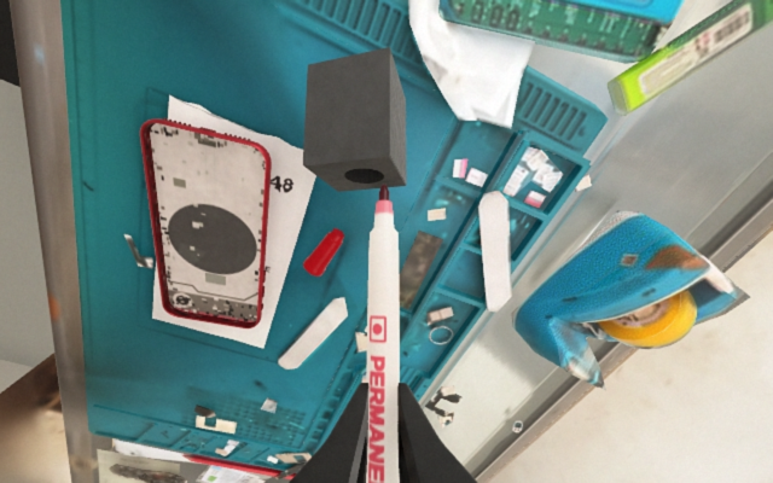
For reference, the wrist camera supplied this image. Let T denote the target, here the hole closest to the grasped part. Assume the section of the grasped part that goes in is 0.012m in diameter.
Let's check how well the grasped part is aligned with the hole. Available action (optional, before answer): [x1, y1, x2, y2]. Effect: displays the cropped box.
[290, 110, 450, 270]
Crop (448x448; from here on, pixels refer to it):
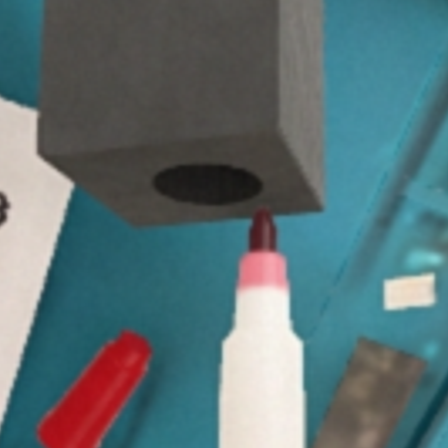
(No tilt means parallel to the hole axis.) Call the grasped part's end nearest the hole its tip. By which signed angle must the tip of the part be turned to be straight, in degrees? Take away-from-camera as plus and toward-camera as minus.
-4°
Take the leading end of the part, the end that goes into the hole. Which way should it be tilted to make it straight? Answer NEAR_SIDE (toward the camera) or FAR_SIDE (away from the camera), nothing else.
NEAR_SIDE
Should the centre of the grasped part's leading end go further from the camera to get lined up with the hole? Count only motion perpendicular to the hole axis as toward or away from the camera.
no
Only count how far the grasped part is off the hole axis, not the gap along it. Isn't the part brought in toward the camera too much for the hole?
No
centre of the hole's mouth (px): (207, 185)
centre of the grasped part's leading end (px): (263, 207)
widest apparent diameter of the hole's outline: 111 px
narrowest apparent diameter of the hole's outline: 42 px
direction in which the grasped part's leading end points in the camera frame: [0.00, -0.98, 0.22]
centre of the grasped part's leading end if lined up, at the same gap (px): (207, 191)
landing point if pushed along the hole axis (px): (263, 202)
